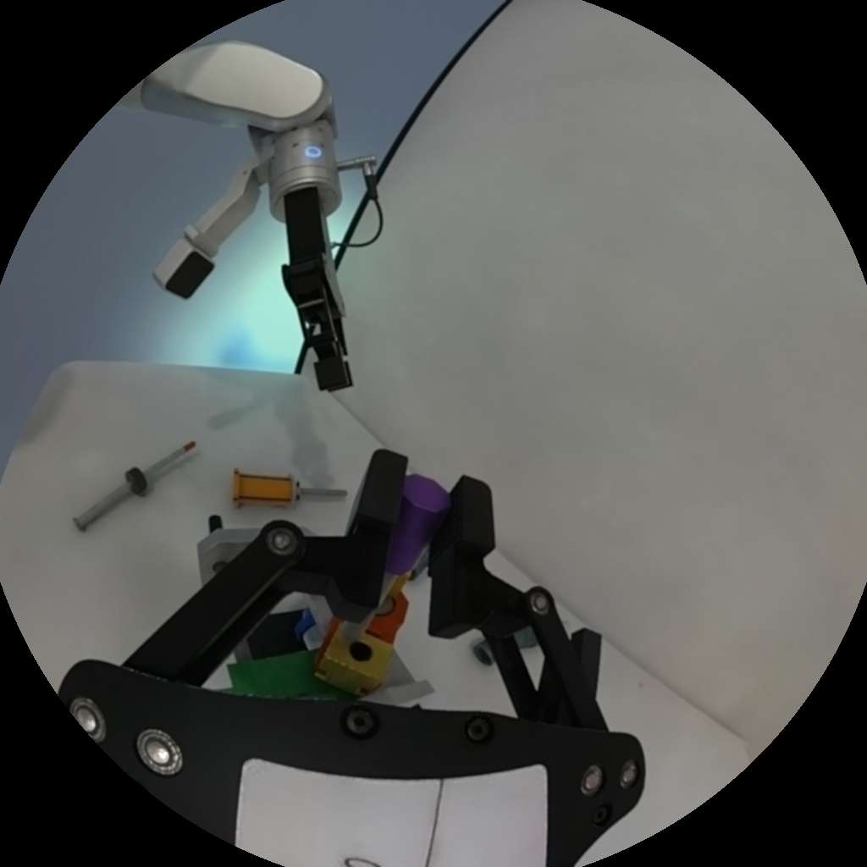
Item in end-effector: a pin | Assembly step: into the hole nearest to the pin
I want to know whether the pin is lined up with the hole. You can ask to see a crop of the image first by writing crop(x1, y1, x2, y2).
crop(280, 610, 380, 710)
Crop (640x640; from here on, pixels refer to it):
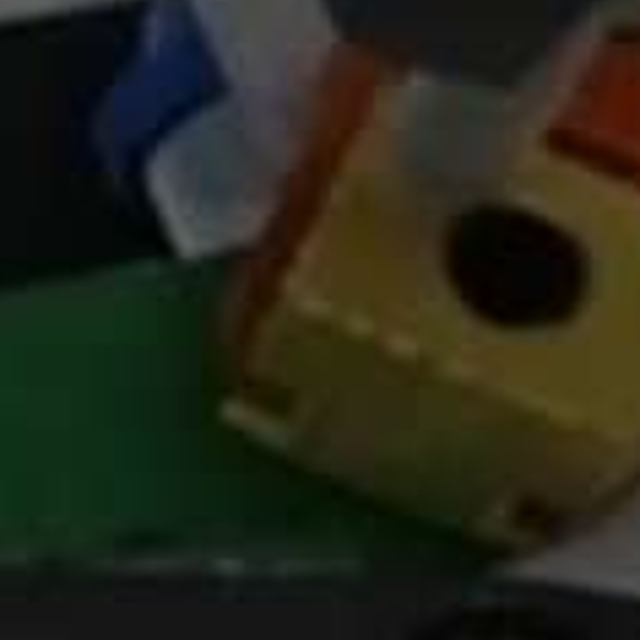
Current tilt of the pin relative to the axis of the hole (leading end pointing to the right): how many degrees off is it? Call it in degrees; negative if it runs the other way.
0
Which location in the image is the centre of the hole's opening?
[516, 264]
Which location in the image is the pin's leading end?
[438, 175]
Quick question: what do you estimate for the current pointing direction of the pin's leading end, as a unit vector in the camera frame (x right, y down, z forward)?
[-0.40, 0.84, 0.36]
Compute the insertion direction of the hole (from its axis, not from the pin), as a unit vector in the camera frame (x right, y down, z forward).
[-0.41, 0.85, 0.34]
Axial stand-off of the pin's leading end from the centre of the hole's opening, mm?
4.8 mm
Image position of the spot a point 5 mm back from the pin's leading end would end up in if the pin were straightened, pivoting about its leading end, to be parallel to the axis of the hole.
[458, 140]
